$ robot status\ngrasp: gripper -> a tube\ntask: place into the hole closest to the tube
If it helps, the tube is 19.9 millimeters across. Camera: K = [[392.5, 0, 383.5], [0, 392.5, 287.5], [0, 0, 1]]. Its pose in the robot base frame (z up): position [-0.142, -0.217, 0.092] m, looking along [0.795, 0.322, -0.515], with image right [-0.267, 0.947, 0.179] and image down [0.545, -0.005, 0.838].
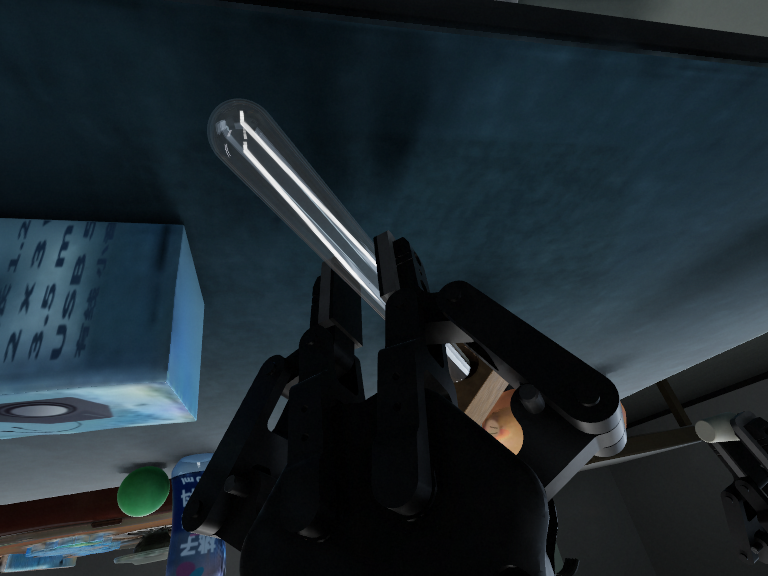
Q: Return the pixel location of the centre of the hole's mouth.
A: (461, 362)

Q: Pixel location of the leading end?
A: (455, 367)

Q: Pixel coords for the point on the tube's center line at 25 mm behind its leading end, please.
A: (441, 352)

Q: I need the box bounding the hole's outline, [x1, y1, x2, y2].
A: [444, 346, 478, 379]

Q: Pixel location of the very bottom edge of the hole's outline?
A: (463, 379)

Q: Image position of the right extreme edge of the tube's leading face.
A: (470, 365)

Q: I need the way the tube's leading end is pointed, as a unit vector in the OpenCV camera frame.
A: [0.46, 0.51, 0.73]

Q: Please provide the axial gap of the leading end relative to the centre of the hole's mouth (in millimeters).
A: 14.2

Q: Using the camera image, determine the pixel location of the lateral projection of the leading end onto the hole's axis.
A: (456, 356)

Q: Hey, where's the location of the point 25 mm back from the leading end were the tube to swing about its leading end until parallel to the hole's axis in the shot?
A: (446, 357)

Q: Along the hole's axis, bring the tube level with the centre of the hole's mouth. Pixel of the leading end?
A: (460, 373)

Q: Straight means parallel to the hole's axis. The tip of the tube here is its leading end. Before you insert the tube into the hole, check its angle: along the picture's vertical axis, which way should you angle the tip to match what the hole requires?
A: Up

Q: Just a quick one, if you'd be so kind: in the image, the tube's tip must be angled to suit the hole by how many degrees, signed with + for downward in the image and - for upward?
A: -7°

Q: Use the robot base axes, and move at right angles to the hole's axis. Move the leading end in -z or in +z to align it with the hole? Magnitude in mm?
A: 6.9 mm -z

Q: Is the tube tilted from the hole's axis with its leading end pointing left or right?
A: right

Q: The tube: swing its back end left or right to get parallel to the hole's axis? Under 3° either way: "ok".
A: right

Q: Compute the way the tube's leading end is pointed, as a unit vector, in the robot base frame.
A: [0.73, 0.67, 0.14]

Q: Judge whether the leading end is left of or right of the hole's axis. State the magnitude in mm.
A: 1.7 mm left

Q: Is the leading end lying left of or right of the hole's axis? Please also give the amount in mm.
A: 1.7 mm left

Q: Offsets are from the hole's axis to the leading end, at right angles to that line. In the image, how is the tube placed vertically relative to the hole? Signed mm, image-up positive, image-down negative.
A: -7.3 mm

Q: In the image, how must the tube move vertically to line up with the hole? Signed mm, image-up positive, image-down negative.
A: +7.3 mm

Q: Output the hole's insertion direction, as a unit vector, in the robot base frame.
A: [0.79, 0.61, 0.00]

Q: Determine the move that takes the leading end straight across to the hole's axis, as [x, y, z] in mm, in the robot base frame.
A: [-1.9, 2.4, -6.9]
